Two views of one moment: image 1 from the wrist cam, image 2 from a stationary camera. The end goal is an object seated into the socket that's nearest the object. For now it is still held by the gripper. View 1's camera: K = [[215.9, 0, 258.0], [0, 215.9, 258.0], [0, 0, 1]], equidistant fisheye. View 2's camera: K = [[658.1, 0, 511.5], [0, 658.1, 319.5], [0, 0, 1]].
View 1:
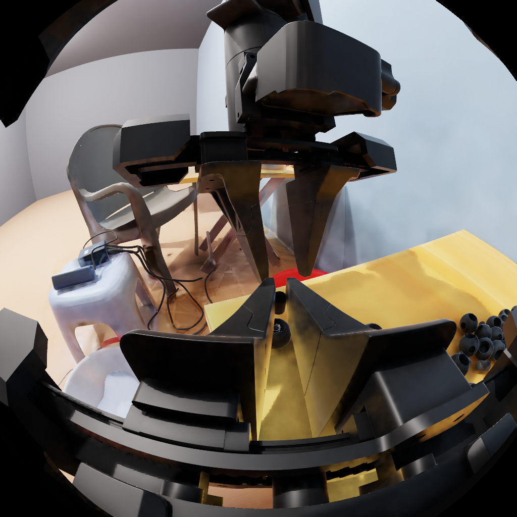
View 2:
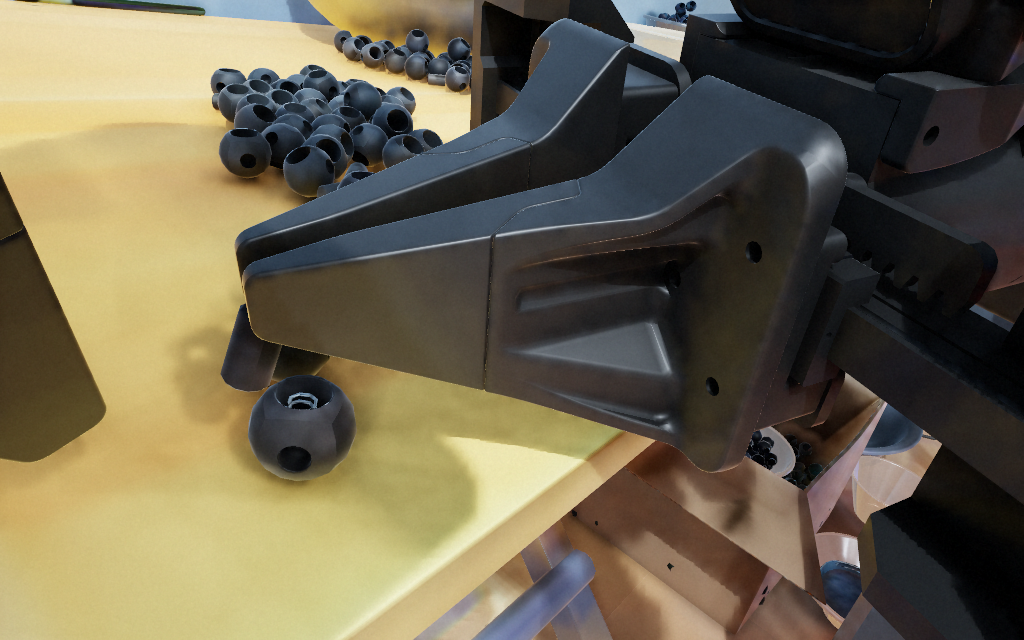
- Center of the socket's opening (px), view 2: (304, 392)
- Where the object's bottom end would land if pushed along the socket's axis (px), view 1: (277, 313)
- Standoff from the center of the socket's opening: 3.3 mm
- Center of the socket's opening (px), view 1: (276, 325)
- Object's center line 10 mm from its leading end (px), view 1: (279, 299)
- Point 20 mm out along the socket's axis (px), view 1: (280, 298)
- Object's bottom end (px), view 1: (278, 309)
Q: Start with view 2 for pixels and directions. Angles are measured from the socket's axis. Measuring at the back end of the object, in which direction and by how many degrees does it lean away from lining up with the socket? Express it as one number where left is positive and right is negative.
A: -14°
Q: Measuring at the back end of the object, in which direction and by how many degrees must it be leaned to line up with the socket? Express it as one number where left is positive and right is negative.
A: +14°
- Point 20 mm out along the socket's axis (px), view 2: (308, 286)
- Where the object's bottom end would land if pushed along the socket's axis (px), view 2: (245, 395)
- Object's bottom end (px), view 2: (245, 378)
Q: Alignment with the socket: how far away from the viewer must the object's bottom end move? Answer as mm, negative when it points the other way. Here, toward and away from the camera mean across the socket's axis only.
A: 0.5
